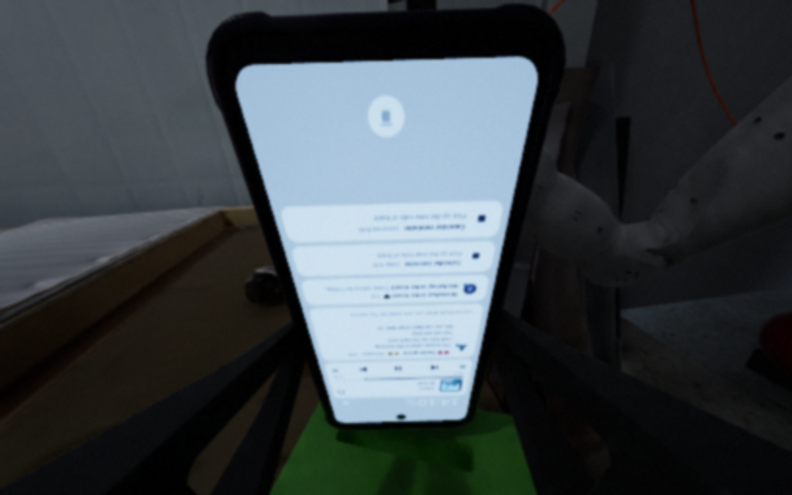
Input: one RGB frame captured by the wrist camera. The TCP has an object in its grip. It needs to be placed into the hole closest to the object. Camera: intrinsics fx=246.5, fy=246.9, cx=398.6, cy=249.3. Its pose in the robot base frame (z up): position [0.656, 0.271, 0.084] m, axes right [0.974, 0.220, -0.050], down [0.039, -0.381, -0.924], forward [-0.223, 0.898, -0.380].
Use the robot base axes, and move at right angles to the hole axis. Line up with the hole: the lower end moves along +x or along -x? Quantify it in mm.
0 mm
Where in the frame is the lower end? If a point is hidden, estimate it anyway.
[401, 419]
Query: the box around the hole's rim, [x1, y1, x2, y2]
[334, 418, 475, 473]
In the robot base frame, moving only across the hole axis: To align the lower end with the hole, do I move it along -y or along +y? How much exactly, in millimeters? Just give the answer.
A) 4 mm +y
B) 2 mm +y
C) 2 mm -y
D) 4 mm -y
C
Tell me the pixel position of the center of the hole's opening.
[402, 443]
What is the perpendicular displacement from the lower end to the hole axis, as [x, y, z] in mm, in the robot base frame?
[0.1, -1.7, 0.0]
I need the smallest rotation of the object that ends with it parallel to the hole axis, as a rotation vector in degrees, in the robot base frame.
[-8, -3, 0]
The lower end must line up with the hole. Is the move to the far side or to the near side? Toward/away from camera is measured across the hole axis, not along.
near side
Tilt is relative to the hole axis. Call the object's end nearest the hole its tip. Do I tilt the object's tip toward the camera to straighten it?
Yes.
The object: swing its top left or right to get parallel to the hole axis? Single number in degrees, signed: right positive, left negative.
-0.7
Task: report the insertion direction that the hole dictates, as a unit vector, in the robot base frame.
[0.00, 0.00, -1.00]
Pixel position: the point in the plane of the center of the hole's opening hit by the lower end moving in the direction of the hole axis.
[402, 440]
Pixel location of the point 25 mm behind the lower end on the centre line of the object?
[400, 395]
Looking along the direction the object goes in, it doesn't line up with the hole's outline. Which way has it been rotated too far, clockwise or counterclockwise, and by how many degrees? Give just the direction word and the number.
counterclockwise 13.1
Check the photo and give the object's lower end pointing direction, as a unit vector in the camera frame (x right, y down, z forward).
[0.03, 0.86, 0.51]
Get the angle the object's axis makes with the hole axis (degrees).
8.3
